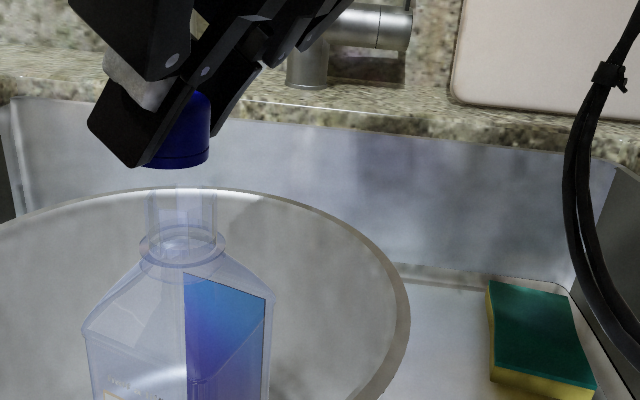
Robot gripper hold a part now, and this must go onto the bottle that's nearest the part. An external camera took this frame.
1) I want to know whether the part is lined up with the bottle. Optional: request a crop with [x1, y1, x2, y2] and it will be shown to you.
[90, 70, 280, 260]
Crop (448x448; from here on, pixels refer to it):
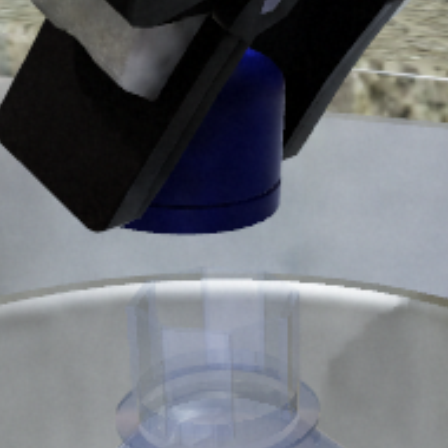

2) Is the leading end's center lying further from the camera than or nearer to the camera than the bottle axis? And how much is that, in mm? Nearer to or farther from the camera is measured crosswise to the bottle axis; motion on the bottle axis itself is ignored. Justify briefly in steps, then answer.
Leading end at [175, 194], bottle at [215, 297]
Gap along the axis ≈ 14.4 mm
Pushed straight on, it lands at [179, 279]
Its miss has a component of 19.5 px further from the camera
Scale that way ≈ 2.6 px/mm
Offset = 19.5 / 2.6 = 7.5 mm
So: further, 7.5 mm

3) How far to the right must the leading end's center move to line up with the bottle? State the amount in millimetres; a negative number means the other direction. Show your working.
Leading end at [175, 194], bottle at [215, 297]
Gap along the axis ≈ 14.4 mm
Pushed straight on, it lands at [179, 279]
Its miss has a component of 34.8 px to the left
Scale that way ≈ 6.62 px/mm
Offset = 34.8 / 6.62 = 5.3 mm
So: 5.3

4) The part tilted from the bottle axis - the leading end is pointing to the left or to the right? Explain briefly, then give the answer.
Leading end at [175, 194]
10 mm back along its center line: [176, 132]
If it were straight, that would be at [172, 131]
The difference has a component of 4.2 px to the right
At about 6.94 px/mm, that's 4.2 / 6.94 = 0.6 mm
Its rear end leans asin(0.6 / 10) = 3° that way, so its leading end points to the left
So: left

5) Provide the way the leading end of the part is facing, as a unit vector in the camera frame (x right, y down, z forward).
[-0.15, 0.89, 0.42]

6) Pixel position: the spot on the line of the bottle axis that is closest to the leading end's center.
[212, 211]
